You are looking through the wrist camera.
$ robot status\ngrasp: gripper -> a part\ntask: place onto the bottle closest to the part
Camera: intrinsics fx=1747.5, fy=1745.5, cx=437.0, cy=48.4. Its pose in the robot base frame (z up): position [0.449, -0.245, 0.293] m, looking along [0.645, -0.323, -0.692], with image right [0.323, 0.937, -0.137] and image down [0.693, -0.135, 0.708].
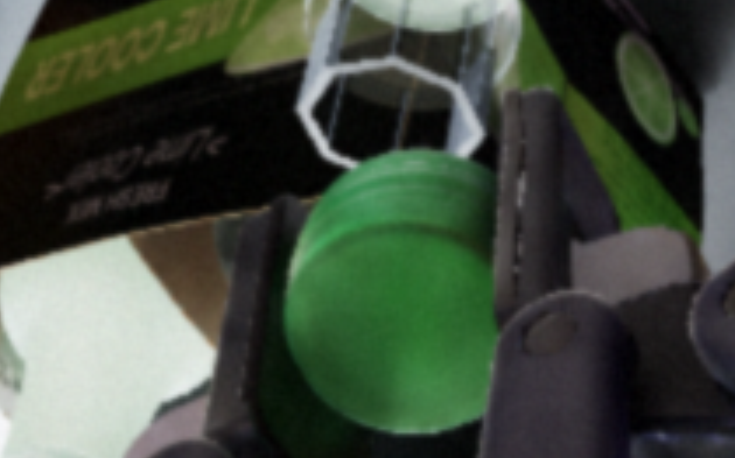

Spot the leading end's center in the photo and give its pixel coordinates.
[423, 252]
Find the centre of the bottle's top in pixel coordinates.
[389, 122]
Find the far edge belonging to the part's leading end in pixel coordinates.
[401, 355]
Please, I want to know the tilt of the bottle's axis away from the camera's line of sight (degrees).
49°
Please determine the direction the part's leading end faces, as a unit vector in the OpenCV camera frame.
[0.08, -0.32, 0.94]
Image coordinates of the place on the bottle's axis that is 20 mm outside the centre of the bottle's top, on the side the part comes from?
[359, 264]
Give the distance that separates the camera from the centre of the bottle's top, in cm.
19.5 cm
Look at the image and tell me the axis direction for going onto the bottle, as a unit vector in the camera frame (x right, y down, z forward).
[0.14, -0.71, 0.69]
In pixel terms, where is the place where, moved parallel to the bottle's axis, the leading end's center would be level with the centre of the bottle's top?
[440, 158]
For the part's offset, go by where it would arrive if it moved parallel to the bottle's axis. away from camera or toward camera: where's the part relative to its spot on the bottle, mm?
away from camera, 4.4 mm
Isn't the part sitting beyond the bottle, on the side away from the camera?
Yes
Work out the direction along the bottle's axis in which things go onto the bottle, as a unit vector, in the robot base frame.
[0.00, 0.00, -1.00]
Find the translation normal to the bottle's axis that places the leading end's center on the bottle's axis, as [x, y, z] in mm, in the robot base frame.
[-6.8, -3.7, 0.0]
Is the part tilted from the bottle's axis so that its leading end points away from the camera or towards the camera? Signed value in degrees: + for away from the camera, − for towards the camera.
27
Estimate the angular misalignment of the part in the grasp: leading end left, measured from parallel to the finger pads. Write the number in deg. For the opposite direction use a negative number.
2
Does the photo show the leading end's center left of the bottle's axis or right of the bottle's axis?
right
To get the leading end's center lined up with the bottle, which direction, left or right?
left
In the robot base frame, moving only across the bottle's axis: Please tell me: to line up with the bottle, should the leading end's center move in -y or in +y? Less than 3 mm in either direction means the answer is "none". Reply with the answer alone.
-y
